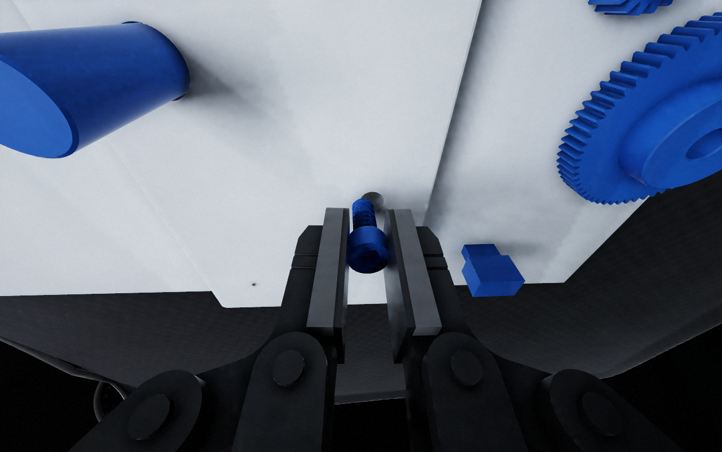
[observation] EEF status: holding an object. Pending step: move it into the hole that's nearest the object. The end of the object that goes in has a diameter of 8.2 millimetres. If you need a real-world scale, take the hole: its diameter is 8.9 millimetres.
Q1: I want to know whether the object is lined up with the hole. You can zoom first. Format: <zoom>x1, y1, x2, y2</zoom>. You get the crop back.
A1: <zoom>310, 170, 420, 280</zoom>
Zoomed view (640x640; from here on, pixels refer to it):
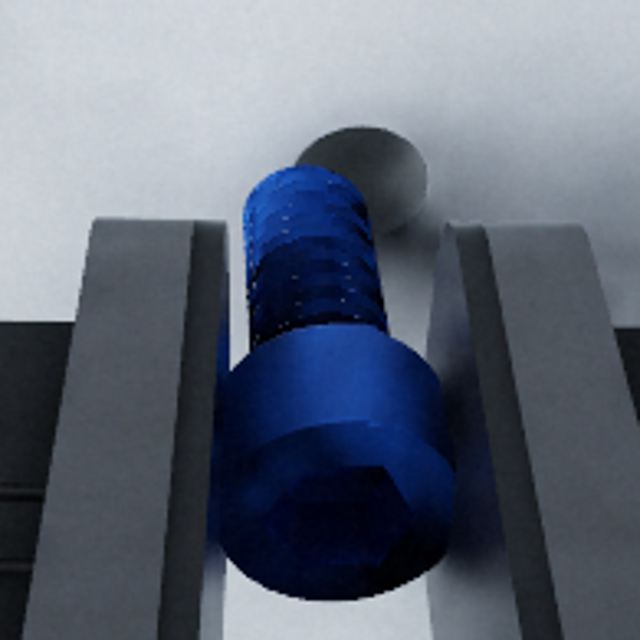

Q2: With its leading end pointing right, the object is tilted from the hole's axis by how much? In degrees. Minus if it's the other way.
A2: -1

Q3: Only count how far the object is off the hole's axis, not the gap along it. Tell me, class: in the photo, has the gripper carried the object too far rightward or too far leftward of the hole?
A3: It has carried it too far leftward.

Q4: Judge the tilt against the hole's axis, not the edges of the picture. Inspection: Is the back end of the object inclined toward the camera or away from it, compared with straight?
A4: The back end is inclined 5° toward the camera.

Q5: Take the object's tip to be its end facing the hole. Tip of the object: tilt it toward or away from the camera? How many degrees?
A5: Toward, 5°

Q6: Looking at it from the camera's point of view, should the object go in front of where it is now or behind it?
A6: front

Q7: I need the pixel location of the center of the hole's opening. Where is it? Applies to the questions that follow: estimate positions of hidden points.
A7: (359, 185)

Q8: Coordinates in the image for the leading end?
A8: (305, 215)

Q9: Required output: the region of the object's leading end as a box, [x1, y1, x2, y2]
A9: [242, 160, 368, 267]

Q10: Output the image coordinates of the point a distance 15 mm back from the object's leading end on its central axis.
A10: (321, 355)

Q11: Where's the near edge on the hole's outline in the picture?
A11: (354, 128)

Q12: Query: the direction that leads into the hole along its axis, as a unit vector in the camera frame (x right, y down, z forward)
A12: [-0.04, -0.67, 0.74]

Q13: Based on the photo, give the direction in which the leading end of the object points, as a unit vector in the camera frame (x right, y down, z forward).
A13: [-0.06, -0.60, 0.80]

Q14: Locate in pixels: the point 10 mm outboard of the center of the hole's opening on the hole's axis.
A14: (371, 282)

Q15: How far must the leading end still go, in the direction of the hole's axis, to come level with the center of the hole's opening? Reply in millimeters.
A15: 1.7 mm

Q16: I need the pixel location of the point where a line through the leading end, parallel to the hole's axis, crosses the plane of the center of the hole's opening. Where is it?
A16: (304, 200)

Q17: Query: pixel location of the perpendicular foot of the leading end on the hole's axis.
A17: (361, 200)

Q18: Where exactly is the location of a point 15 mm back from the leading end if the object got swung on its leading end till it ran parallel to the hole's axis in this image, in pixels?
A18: (318, 373)

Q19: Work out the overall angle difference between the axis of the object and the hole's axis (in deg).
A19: 5
